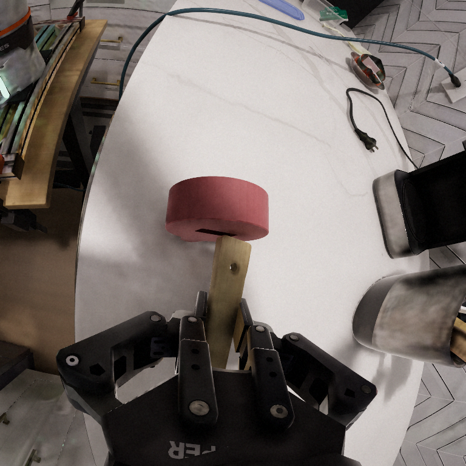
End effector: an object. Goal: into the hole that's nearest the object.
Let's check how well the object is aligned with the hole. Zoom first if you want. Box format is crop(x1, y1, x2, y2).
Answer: crop(140, 190, 290, 340)
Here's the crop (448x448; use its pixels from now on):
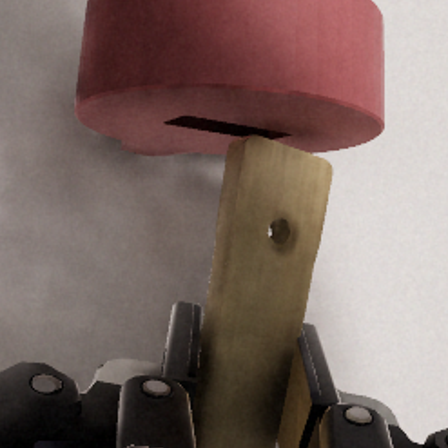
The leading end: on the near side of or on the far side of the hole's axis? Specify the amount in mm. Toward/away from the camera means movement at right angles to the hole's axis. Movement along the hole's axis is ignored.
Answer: Far side, 2 mm
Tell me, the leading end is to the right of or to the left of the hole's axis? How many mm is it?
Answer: Right, 13 mm
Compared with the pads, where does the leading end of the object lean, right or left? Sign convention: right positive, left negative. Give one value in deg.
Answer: -1
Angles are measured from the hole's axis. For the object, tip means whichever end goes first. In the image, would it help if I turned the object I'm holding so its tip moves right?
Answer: No
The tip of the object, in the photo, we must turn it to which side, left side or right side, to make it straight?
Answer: left
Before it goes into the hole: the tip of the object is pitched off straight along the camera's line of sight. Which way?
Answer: Away from the lens
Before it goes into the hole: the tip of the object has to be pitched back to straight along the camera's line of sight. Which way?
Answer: Toward the lens
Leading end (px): (283, 147)
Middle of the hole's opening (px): (228, 129)
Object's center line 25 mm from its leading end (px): (266, 257)
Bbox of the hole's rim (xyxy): [161, 114, 294, 141]
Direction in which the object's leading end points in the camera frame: [0.15, -0.95, 0.27]
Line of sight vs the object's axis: 76 degrees
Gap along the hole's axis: 3 mm
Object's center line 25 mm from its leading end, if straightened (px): (279, 258)
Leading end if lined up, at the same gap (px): (228, 144)
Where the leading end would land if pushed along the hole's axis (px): (284, 133)
